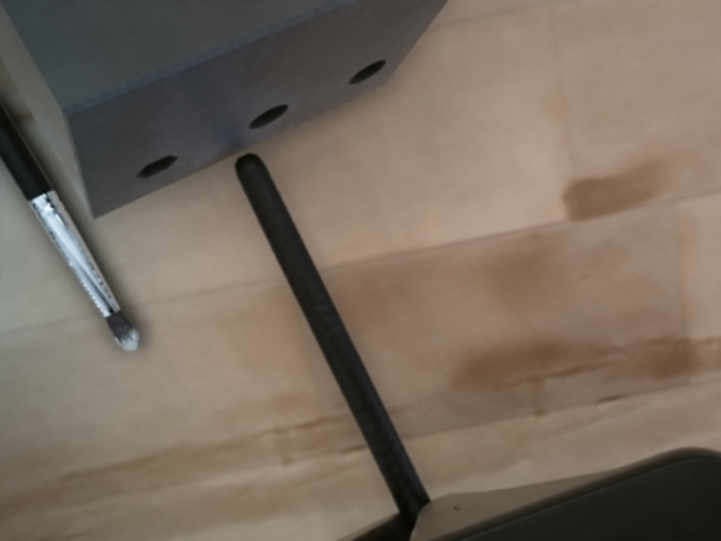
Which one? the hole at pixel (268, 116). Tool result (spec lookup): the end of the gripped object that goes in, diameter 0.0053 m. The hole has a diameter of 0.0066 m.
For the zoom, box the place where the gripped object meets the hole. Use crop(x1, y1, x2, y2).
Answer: crop(170, 70, 430, 330)
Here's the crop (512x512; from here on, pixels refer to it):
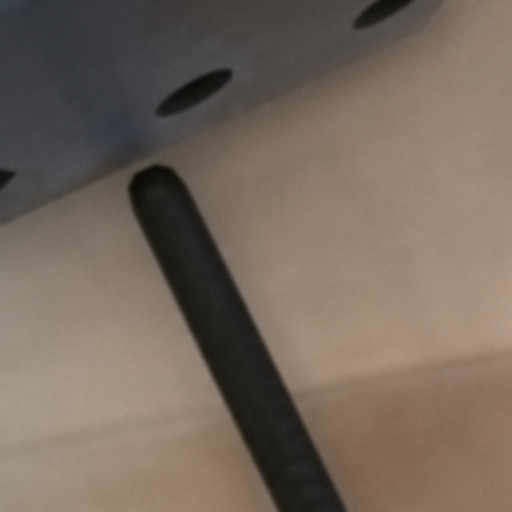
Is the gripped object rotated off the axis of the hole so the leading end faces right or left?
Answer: Right
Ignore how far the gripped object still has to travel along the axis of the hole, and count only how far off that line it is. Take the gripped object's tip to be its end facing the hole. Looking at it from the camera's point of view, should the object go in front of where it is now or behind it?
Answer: front
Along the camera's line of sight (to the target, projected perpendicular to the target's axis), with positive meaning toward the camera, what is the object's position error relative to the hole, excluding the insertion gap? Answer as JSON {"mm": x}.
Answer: {"mm": -6.2}
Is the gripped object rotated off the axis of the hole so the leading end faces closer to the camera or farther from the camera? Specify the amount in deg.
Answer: Closer, 14.7°
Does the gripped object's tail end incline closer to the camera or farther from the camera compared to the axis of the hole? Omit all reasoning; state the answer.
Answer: Farther
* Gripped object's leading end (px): x=144, y=168
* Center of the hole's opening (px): x=194, y=93
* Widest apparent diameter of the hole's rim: 88 px
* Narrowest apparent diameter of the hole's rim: 24 px
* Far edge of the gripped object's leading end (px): x=145, y=167
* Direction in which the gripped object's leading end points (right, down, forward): [-0.41, -0.88, -0.24]
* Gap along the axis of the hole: 1.6 mm
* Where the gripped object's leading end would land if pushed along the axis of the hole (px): x=134, y=150
